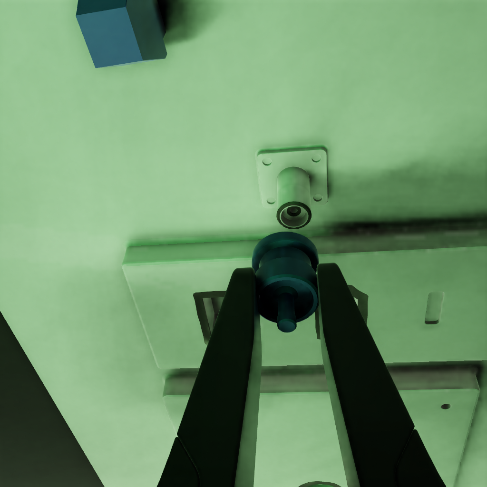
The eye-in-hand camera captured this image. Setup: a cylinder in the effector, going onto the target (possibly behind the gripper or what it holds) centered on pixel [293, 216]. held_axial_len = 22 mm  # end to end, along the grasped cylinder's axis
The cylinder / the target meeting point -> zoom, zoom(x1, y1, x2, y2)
zoom(180, 190, 380, 390)
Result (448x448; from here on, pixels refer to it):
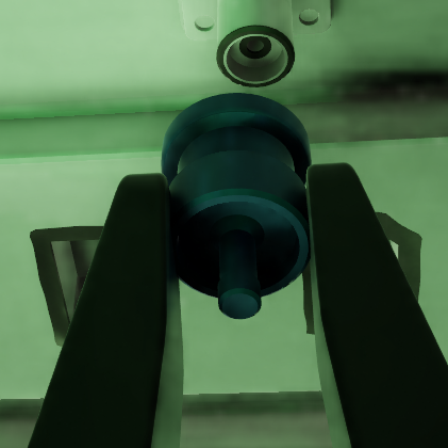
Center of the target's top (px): [255, 59]
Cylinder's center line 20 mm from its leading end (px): [238, 288]
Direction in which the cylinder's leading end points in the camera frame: [0.05, -0.59, 0.81]
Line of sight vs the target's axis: 39 degrees
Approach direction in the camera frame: [0.05, -0.66, 0.75]
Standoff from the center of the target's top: 0.013 m
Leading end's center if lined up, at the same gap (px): [257, 142]
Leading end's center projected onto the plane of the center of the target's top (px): [235, 66]
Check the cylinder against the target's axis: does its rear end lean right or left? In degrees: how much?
Right, 1 degree
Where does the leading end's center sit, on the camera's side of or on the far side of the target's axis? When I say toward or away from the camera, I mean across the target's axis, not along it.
Far side
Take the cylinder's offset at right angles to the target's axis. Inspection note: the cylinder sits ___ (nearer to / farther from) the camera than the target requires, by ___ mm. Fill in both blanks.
Farther from, 1 mm
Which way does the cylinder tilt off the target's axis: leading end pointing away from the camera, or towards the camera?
Away
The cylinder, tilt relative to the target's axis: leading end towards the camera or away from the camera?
Away
